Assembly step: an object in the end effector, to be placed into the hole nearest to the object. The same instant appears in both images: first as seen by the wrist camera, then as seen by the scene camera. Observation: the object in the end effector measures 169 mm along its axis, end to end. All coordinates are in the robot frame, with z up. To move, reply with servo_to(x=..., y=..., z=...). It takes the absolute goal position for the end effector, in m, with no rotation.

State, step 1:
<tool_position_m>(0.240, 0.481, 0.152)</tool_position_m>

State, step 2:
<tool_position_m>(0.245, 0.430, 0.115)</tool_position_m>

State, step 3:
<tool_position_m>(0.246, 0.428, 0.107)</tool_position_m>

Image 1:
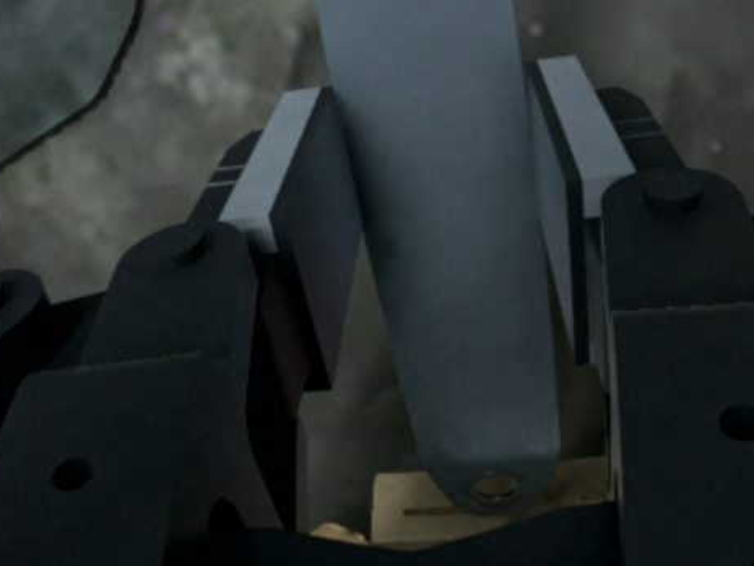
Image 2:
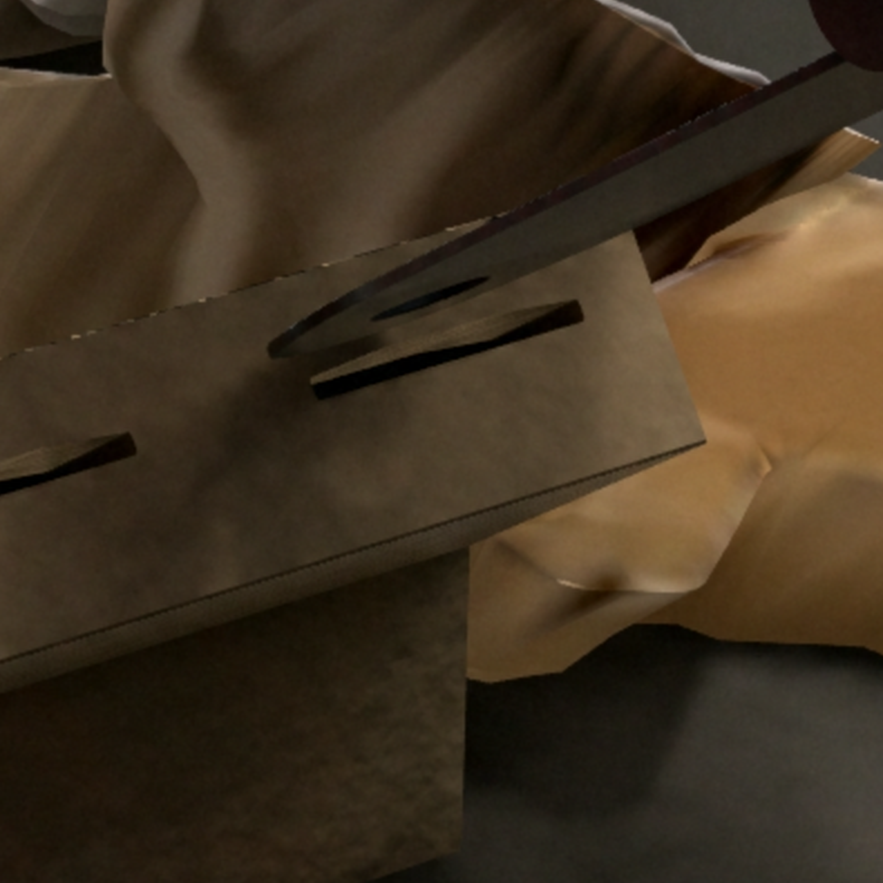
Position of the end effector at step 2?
(0.245, 0.430, 0.115)
